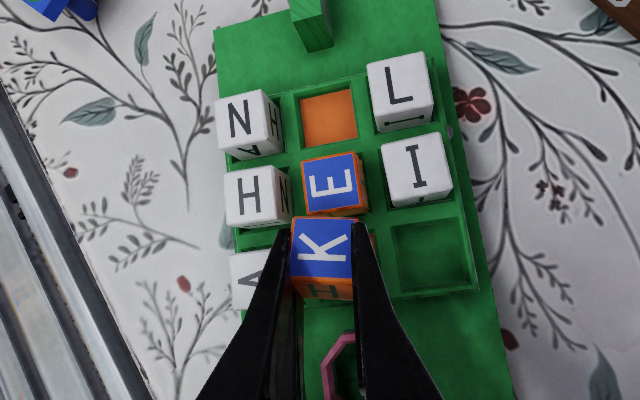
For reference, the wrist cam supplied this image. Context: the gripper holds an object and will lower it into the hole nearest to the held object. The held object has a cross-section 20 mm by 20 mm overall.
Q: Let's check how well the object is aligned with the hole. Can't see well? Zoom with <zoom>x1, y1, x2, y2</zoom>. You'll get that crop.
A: <zoom>270, 170, 450, 350</zoom>
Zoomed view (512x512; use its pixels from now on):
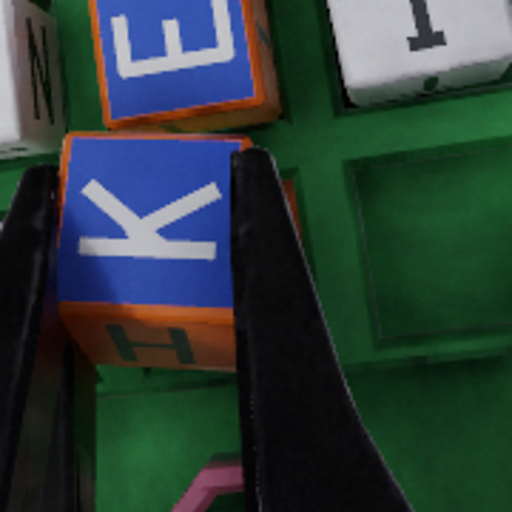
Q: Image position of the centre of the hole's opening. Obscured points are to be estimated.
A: [221, 272]
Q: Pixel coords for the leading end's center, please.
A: [169, 283]
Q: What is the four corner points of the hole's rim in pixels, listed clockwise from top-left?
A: [122, 195], [297, 169], [326, 354], [146, 374]
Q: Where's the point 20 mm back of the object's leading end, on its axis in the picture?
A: [148, 218]
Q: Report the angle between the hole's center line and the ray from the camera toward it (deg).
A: 9°
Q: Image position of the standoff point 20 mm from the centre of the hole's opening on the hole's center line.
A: [194, 280]
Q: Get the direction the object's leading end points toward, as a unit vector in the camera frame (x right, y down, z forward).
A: [0.12, 0.48, 0.87]
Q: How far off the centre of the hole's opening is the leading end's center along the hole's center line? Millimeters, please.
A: Can't tell exactly from nearly end-on: about 13 to 28 mm. A side view would help.
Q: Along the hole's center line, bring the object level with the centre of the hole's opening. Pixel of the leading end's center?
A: [194, 276]
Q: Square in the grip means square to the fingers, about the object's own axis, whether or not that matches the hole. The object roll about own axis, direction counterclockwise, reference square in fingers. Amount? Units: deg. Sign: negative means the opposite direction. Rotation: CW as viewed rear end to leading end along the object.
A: -6
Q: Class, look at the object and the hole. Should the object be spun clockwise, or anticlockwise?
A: anticlockwise
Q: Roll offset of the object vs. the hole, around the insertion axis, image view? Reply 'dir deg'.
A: cw 9
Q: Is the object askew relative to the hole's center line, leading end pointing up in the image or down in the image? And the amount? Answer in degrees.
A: down, 22°
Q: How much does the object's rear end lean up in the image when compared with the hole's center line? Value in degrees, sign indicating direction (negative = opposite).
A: 22
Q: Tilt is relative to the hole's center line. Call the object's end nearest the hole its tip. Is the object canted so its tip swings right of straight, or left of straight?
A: Left
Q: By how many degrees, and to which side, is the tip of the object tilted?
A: 5° to the left
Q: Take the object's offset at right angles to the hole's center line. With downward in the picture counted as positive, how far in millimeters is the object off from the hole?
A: +1 mm
